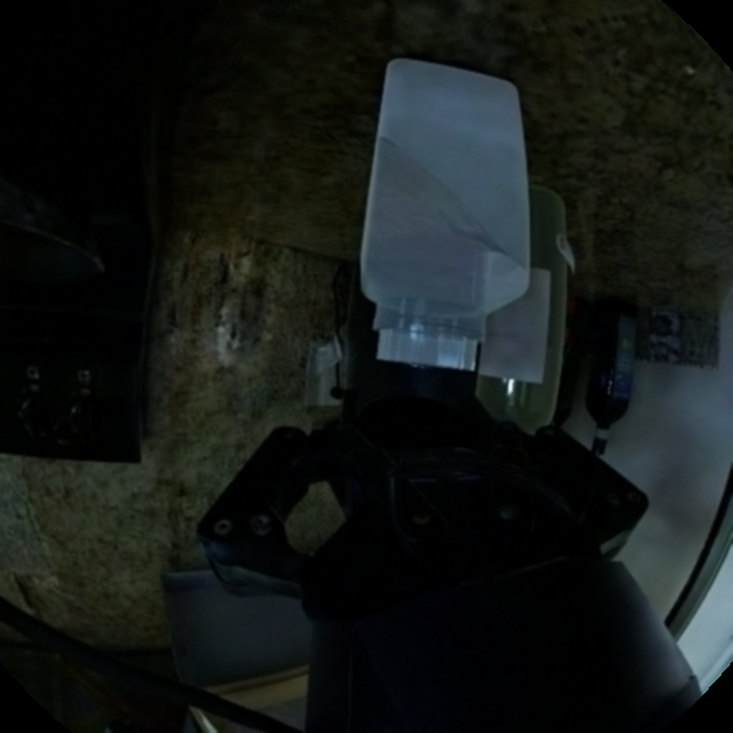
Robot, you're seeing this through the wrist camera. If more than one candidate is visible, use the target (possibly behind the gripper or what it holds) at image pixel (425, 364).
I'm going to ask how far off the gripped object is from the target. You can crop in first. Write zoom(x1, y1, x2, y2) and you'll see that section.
zoom(320, 300, 520, 500)
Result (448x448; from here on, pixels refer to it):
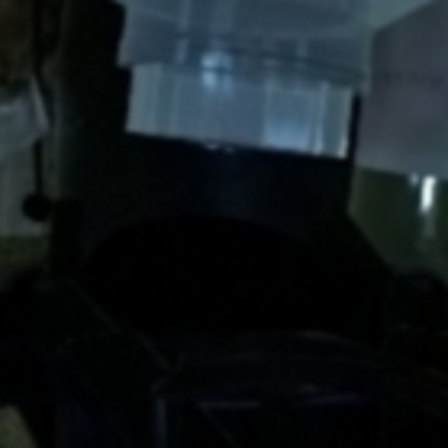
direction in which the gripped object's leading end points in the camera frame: [0.02, -0.91, -0.40]
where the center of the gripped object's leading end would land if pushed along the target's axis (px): (228, 143)
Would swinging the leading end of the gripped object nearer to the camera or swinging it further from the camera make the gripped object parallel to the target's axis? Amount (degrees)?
further, 22°
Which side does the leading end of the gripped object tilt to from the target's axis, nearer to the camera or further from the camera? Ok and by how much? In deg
nearer, 22°
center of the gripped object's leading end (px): (211, 275)
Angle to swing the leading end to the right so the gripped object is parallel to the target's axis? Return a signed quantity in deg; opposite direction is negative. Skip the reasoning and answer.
1
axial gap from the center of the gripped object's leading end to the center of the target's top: 28.0 mm
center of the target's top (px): (236, 143)
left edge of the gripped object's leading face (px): (83, 259)
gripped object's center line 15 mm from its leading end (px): (204, 331)
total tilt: 22°
